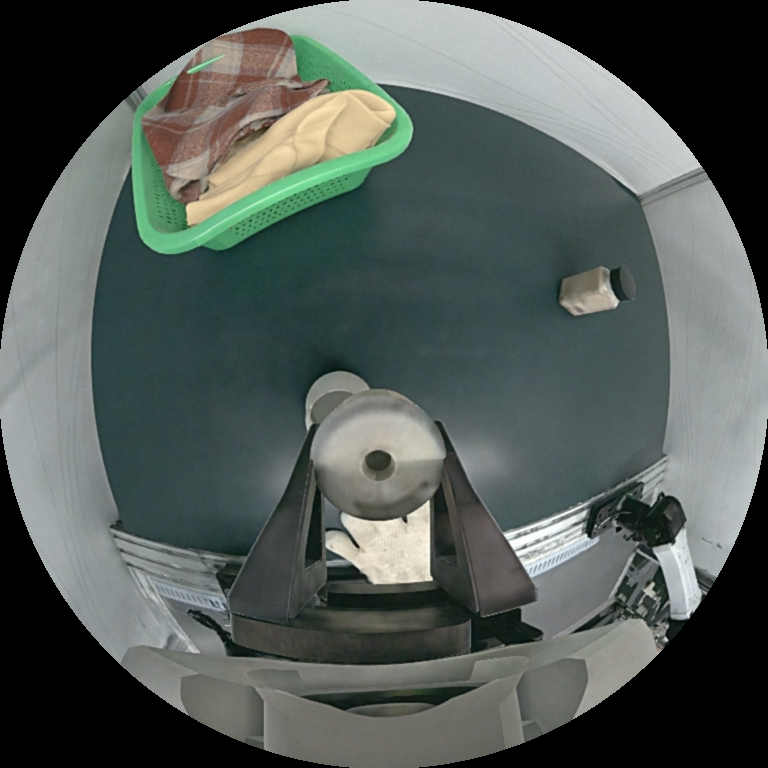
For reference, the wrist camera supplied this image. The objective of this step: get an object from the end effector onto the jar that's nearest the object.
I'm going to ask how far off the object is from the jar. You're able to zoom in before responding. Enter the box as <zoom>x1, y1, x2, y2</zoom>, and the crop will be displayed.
<zoom>260, 350, 450, 540</zoom>
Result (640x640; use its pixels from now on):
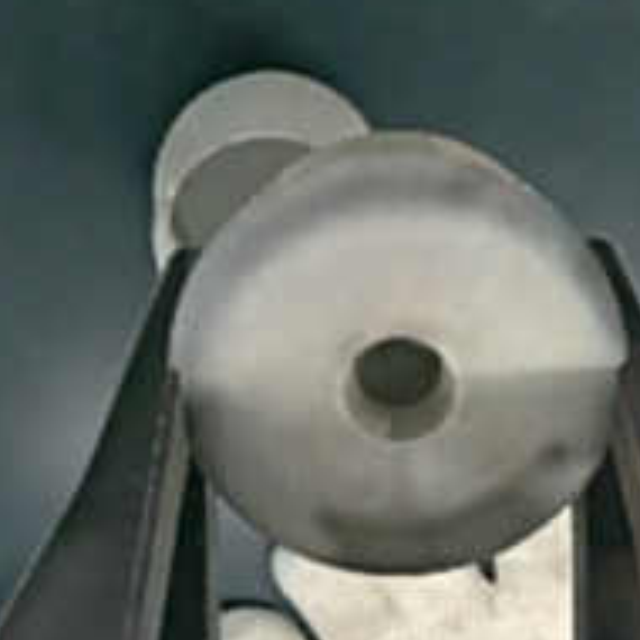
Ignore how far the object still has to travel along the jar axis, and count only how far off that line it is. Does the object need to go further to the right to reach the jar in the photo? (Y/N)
N
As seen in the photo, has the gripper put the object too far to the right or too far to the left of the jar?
It has put it too far to the right.
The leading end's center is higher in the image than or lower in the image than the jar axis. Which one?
Higher
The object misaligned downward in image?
No
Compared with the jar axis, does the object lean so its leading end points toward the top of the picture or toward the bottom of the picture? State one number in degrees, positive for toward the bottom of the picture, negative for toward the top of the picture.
1
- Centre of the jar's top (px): [269, 246]
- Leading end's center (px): [395, 301]
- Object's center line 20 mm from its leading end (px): [397, 344]
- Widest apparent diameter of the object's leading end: 340 px
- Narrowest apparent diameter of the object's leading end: 324 px
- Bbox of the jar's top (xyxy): [154, 130, 385, 356]
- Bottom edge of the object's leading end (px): [397, 456]
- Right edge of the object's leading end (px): [565, 298]
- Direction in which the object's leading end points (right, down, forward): [-0.03, -0.06, 1.00]
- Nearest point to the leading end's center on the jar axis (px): [268, 321]
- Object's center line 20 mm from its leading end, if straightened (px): [418, 345]
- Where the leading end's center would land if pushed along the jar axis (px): [361, 232]
